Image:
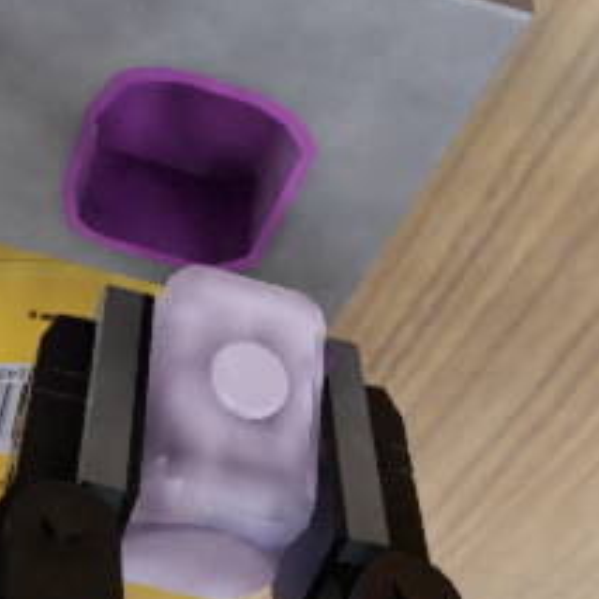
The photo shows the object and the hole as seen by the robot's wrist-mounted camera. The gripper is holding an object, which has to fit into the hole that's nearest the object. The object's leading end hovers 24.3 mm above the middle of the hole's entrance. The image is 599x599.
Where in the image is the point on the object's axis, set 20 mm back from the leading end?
(207, 459)
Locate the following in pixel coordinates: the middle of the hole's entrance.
(182, 177)
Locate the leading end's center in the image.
(222, 325)
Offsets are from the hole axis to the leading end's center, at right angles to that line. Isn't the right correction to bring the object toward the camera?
Yes
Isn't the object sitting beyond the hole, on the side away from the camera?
Yes
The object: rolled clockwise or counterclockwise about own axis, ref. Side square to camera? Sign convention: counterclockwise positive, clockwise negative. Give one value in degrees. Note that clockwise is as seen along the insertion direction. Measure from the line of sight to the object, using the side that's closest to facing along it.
-14.0
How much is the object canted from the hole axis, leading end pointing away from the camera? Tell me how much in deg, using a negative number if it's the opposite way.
-3.5
